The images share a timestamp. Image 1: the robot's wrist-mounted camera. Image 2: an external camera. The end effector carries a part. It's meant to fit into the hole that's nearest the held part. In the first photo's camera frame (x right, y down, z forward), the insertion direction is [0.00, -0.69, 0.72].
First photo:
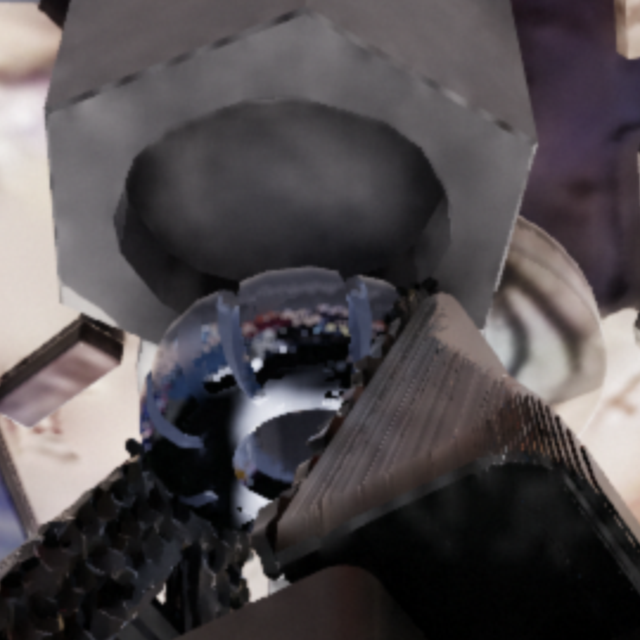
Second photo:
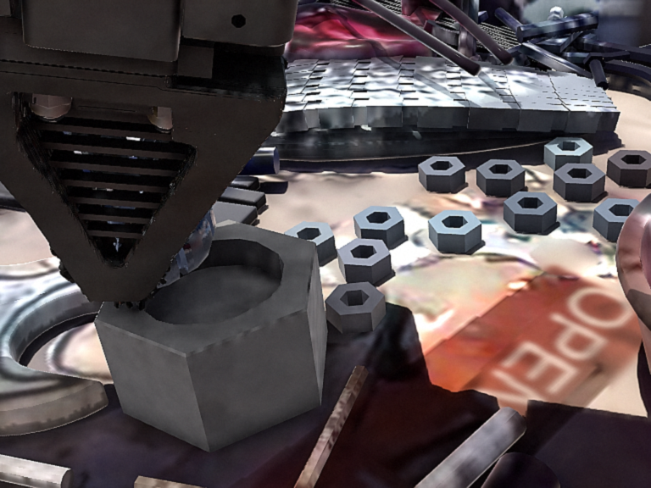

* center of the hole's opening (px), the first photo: [284, 230]
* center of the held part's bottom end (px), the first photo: [296, 362]
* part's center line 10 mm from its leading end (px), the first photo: [304, 422]
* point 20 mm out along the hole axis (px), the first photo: [280, 358]
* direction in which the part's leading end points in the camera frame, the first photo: [-0.11, -0.65, 0.75]
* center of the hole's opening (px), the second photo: [209, 278]
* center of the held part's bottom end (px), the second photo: [148, 253]
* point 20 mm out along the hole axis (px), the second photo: [195, 215]
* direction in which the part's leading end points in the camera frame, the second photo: [0.11, 0.78, 0.62]
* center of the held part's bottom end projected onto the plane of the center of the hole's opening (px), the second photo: [152, 268]
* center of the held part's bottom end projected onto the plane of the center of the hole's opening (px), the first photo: [297, 332]
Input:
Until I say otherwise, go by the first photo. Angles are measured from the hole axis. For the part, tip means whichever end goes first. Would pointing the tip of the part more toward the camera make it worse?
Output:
No
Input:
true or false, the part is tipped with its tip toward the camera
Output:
false
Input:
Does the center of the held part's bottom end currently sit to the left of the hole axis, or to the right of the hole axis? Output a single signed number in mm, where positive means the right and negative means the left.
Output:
1.9
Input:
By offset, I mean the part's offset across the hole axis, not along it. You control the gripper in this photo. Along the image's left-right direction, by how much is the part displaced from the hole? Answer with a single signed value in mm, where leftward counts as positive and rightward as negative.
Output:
-1.9 mm
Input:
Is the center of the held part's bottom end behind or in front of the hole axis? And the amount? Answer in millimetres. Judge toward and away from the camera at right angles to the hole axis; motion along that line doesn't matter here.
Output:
18.9 mm behind
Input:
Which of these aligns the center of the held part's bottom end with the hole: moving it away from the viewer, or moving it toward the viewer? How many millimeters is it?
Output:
18.9 mm toward
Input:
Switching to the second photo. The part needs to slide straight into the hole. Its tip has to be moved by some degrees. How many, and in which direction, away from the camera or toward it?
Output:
6 degrees, toward the camera.
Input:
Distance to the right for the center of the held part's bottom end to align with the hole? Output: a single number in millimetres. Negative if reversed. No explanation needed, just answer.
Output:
14.5
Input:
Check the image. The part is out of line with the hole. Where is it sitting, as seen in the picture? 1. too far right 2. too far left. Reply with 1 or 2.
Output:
2
